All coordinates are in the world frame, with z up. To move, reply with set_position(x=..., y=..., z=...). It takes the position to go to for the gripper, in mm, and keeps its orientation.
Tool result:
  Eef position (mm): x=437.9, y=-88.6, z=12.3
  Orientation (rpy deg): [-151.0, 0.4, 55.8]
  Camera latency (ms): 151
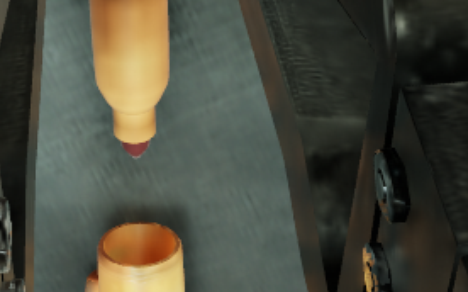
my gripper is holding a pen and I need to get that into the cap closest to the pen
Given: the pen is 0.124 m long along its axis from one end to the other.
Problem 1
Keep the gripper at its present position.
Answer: set_position(x=437.9, y=-88.6, z=12.3)
